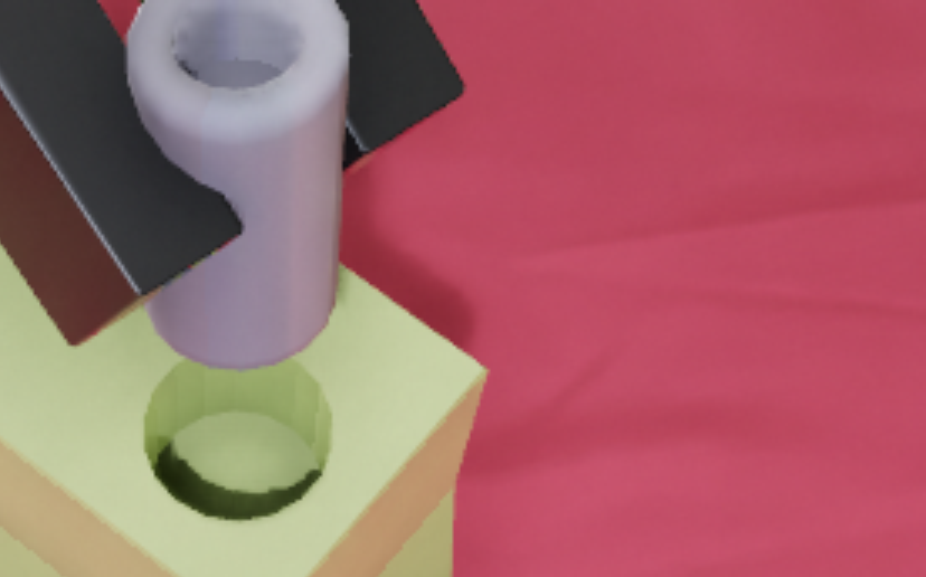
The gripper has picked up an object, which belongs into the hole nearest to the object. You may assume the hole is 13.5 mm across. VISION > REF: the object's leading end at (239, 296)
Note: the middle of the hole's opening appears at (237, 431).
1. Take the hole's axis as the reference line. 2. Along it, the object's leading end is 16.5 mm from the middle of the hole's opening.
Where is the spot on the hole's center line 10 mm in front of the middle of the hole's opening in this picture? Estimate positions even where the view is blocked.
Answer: (239, 377)
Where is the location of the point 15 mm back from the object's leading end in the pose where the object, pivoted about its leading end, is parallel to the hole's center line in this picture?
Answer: (242, 190)
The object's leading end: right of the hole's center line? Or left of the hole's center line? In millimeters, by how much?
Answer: 0.1 mm left
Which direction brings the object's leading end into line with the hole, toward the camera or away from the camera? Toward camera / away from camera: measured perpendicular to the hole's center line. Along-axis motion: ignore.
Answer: Toward
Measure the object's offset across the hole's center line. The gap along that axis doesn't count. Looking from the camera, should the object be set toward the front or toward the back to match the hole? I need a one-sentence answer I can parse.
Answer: It should be set toward the front.
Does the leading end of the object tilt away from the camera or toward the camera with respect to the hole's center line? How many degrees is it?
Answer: 11° toward
